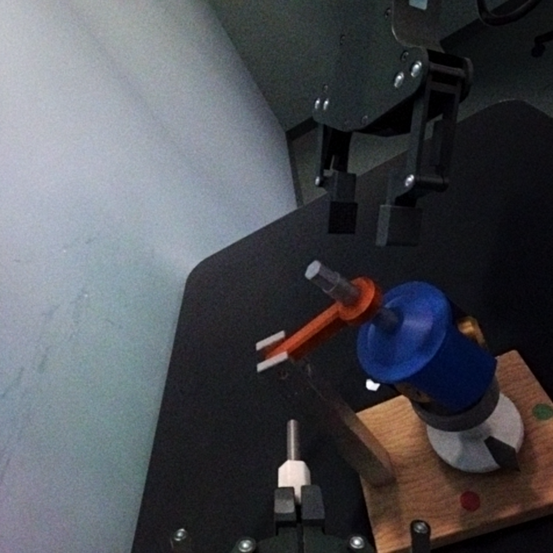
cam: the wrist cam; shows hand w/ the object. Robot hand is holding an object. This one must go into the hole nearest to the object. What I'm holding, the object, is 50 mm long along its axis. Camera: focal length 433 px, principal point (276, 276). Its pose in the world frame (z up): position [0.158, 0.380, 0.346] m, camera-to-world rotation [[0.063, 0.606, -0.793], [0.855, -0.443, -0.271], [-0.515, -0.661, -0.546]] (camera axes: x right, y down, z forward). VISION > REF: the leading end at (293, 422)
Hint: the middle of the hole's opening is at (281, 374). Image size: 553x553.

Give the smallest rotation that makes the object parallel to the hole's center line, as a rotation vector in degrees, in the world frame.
[0, 11, -1]
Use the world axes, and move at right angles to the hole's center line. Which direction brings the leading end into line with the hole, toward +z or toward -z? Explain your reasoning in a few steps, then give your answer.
Move to the right ≈ -3.8 mm, along [0.00, 0.89, -0.45]
Move away from the viewer ≈ -1.8 mm, along [0.00, -0.45, -0.89]
z: -3.8 × -0.45 + -1.8 × -0.89 = 3.3 mm
Answer: +z
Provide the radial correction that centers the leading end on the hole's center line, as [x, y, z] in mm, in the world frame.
[0.0, -2.6, 3.3]
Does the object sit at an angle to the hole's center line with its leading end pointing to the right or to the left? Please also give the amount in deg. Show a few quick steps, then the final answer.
Leading end at (293, 422)
30 mm back along its center line: (294, 472)
If it were straight, that would be at (299, 479)
The difference has a component of 4.3 px to the left
At about 2.19 px/mm, that's 4.3 / 2.19 = 2.0 mm
Its tail end leans asin(2.0 / 30) = 4° that way, so its leading end points to the right
Answer: right, 4°
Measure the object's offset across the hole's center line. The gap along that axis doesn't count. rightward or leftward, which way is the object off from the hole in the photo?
rightward
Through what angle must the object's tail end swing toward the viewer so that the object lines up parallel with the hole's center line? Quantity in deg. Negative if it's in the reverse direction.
-11
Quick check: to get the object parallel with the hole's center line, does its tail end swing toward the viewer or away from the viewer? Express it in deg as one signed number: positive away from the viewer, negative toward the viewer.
11
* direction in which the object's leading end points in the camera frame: [0.02, -0.46, 0.89]
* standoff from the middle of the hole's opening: 30.4 mm
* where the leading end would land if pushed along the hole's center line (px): (288, 376)
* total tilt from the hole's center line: 11°
